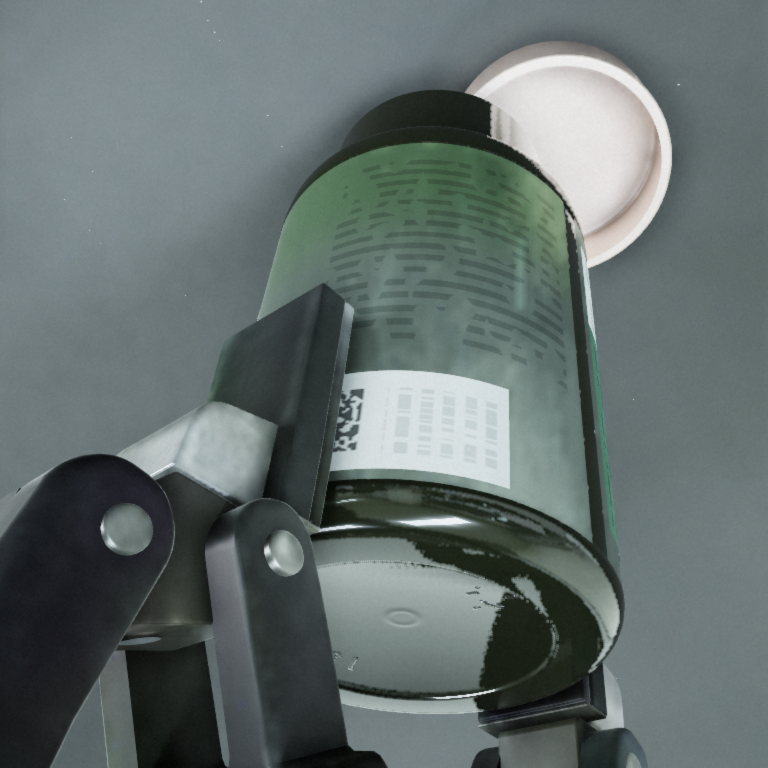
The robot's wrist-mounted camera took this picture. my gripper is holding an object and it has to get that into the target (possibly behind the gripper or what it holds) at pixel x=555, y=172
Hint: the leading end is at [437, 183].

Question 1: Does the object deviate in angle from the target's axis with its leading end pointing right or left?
Right
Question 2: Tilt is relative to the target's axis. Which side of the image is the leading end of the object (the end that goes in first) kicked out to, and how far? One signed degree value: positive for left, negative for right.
-2°
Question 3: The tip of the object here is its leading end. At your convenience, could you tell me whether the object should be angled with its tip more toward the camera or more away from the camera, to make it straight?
Away
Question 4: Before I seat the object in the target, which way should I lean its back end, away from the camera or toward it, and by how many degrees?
Toward the camera, by 14 degrees.
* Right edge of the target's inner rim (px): [662, 163]
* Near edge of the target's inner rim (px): [553, 65]
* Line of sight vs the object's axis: 35°
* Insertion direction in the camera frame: [0.09, -0.55, 0.83]
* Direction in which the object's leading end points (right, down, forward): [0.09, -0.74, 0.66]
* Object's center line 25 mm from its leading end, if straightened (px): [432, 226]
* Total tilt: 14°
